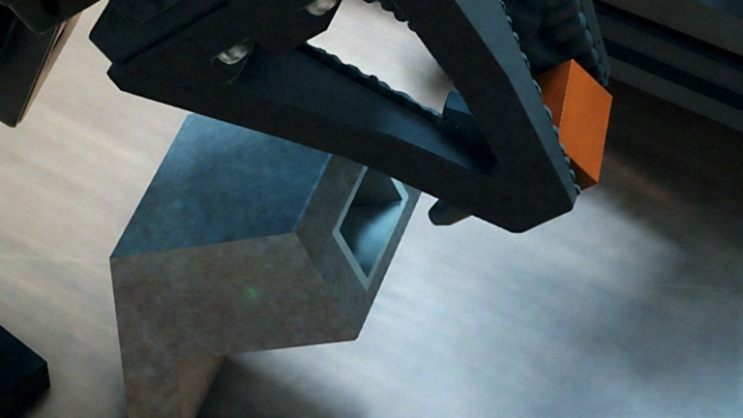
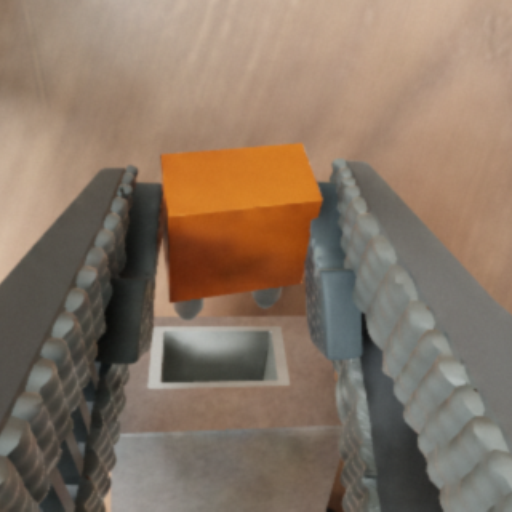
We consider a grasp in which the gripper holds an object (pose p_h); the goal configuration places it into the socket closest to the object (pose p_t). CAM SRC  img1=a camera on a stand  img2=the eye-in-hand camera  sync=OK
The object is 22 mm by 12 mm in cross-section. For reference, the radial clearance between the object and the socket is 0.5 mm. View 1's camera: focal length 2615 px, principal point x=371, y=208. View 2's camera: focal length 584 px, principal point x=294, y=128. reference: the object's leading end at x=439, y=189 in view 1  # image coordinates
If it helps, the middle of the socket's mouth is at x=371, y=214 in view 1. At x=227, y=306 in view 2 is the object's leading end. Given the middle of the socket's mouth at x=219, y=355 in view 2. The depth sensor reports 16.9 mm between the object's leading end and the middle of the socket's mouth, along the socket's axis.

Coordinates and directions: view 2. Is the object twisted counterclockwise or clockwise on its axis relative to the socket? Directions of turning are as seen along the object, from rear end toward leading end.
Counterclockwise
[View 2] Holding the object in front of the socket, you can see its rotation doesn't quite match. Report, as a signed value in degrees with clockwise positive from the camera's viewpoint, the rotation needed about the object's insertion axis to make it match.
+8.0 degrees
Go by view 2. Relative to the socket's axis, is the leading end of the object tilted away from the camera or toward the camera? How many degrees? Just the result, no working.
Away, 15.9 degrees
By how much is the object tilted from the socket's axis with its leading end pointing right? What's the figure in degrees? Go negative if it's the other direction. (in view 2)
0.5
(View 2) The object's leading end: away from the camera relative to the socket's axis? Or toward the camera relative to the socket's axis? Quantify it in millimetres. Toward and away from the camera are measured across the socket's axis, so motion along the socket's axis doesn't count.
Toward, 3.7 mm
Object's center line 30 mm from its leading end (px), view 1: x=560, y=132
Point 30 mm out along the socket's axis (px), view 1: x=507, y=195
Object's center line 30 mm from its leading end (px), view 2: x=238, y=202
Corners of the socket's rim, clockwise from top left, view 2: x=163, y=331, x=271, y=330, x=278, y=380, x=160, y=382
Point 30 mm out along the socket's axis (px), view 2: x=233, y=237
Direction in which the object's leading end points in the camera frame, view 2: [-0.13, 0.73, 0.67]
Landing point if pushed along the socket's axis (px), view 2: x=219, y=370
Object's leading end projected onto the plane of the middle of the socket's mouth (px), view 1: x=363, y=200
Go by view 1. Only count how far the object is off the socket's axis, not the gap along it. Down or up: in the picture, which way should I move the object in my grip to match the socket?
down
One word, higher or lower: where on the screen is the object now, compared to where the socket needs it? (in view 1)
higher
